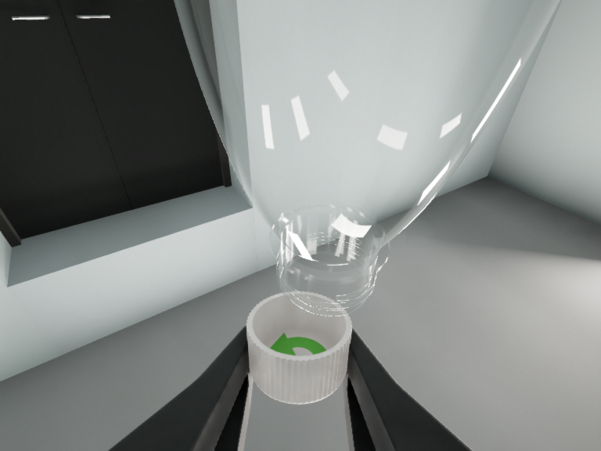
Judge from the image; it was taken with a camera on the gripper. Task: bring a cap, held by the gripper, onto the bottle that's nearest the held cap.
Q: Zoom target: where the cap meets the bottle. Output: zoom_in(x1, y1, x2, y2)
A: zoom_in(120, 170, 390, 440)
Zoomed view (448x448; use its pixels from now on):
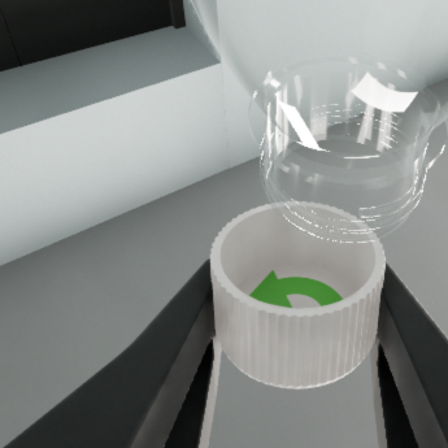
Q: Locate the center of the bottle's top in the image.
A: (340, 184)
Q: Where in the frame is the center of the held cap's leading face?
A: (298, 250)
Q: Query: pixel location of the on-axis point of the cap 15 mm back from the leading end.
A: (296, 313)
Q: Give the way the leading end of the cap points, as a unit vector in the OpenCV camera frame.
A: [0.02, -0.93, -0.37]
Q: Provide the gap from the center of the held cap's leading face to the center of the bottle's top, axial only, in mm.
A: 8.4 mm
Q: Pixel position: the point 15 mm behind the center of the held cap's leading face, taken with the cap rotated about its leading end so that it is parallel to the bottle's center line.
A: (296, 296)
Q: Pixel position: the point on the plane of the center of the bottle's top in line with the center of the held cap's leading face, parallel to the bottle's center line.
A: (299, 220)
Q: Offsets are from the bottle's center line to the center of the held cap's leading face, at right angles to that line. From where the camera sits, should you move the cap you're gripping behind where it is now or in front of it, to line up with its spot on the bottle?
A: Behind
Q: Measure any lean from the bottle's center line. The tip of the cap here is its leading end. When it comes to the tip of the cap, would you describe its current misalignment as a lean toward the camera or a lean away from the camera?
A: Away
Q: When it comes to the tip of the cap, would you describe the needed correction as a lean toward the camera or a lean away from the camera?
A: Toward
